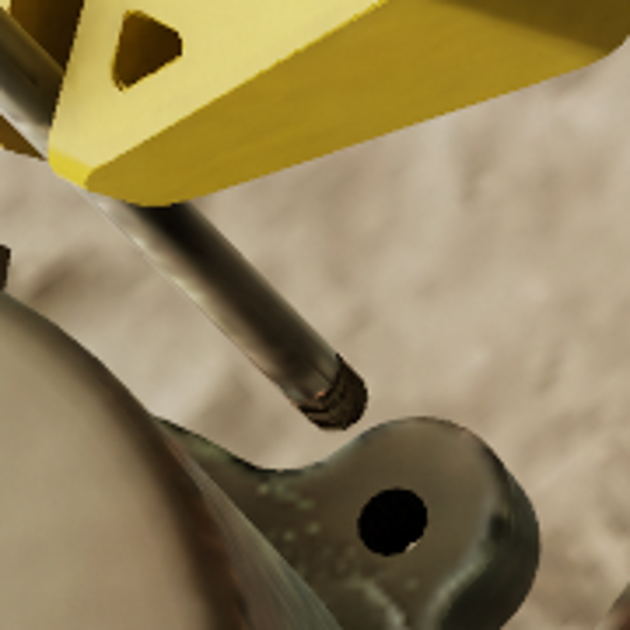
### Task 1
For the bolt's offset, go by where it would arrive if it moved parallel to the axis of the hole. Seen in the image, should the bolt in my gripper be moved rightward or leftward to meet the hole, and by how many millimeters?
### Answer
Leftward, 3.0 mm
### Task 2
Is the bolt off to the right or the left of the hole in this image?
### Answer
The right
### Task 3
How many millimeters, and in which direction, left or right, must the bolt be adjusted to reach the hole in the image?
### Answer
3.0 mm, left
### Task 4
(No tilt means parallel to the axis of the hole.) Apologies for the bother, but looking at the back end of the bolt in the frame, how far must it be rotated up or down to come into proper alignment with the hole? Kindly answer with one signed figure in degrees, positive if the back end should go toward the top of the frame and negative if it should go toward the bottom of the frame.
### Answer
+2°
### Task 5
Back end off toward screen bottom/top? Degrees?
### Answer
Toward screen bottom, 2°
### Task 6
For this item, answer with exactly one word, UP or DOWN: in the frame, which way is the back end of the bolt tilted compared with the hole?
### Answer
DOWN
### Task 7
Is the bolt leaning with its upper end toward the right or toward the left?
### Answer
Its upper end is leaning toward the left.
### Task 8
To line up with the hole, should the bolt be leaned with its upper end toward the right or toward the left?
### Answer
Its upper end should be leaned toward the right.
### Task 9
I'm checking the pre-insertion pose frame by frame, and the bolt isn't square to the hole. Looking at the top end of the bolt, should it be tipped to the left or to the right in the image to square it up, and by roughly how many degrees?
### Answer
To the right, about 2°
